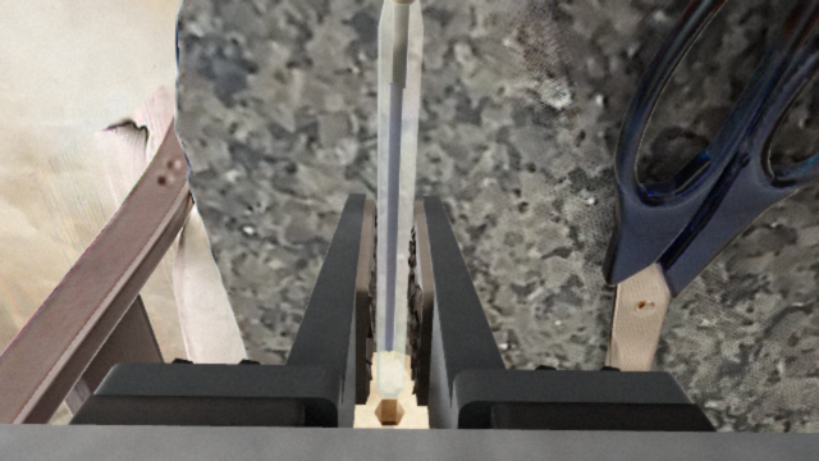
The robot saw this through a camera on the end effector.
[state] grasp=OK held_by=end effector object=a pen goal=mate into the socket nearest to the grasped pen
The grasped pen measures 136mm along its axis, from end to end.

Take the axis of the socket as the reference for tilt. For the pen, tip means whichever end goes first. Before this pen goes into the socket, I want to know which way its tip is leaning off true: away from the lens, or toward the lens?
Toward the lens
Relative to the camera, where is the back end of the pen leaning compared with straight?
Away from the camera
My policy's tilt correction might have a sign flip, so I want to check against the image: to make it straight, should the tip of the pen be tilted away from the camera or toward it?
The tip should be tilted away from the camera.
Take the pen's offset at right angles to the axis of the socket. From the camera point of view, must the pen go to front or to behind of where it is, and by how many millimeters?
To front, 6.8 mm
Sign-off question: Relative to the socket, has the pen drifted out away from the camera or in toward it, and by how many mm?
Out away from the camera, 6.8 mm
